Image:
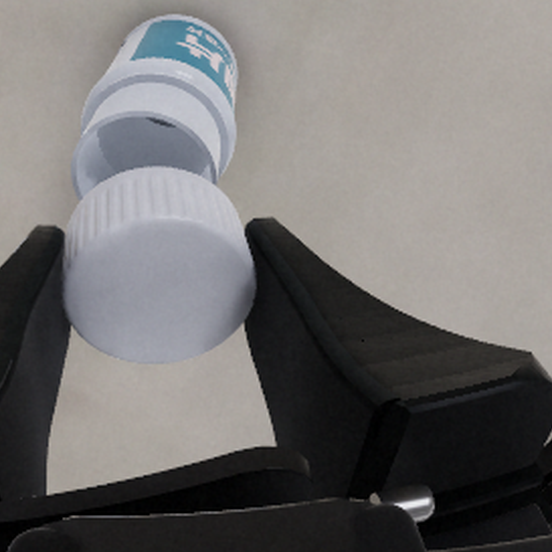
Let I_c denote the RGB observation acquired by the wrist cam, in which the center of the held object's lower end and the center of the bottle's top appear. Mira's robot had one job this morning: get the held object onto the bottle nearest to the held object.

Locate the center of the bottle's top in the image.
(142, 179)

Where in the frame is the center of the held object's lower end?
(153, 242)

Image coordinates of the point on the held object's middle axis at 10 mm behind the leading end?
(157, 272)

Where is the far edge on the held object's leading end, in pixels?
(135, 308)

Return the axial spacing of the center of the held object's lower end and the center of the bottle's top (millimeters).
8.2

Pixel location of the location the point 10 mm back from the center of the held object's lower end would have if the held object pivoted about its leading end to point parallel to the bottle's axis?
(146, 272)

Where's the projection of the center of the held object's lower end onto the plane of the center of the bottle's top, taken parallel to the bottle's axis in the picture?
(158, 221)

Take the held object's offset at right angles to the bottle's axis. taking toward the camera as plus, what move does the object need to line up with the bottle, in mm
+9.1 mm

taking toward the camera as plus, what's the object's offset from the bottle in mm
-9.1 mm

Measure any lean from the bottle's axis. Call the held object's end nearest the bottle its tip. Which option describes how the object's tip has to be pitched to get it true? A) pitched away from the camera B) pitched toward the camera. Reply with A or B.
B

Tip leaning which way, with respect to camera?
Away from the camera.

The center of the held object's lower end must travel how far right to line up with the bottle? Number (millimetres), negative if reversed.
-5.6

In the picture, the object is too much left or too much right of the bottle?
Too much right

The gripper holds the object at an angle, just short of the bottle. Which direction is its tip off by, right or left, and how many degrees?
Left, 11 degrees

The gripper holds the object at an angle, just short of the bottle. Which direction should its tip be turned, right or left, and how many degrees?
Right, 11 degrees
